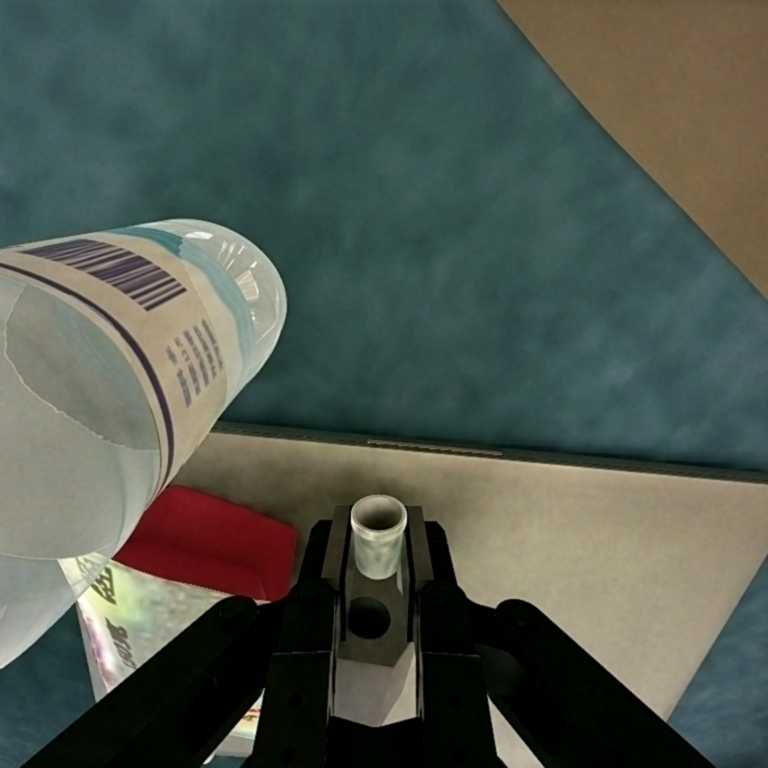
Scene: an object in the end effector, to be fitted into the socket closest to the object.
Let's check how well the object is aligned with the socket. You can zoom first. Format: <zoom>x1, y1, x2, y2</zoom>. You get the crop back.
<zoom>280, 460, 500, 680</zoom>
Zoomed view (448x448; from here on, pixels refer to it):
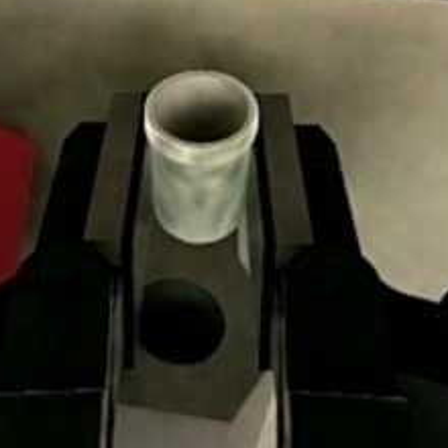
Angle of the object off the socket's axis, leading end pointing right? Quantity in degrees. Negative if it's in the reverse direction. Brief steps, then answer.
Leading end at (199, 210)
20 mm back along its center line: (201, 116)
If it were straight, that would be at (221, 113)
The difference has a component of 18.9 px left
At about 6.56 px/mm, that's 18.9 / 6.56 = 2.9 mm
Its tail end leans asin(2.9 / 20) = 8° that way, so its leading end points right
So: 8
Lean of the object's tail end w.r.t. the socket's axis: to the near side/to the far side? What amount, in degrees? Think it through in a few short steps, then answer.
If it were straight, the object would be seen about 45° from end-on
It's seen about 41° from end-on
Its tail end leans 45 - 41 = 4° to the near side, so its leading end points to the far side
So: Near side, 4°
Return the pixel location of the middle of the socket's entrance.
(177, 319)
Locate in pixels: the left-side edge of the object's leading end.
(155, 203)
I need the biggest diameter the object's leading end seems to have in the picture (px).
90 px
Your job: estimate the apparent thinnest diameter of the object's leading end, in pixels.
72 px
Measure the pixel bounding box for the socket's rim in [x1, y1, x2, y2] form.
[129, 278, 225, 364]
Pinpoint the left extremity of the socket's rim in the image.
(130, 306)
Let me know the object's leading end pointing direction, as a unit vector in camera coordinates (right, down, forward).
[-0.02, 0.89, 0.45]
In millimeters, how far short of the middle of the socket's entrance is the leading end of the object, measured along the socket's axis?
25.2 mm
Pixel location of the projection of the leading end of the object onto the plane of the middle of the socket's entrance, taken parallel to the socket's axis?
(175, 318)
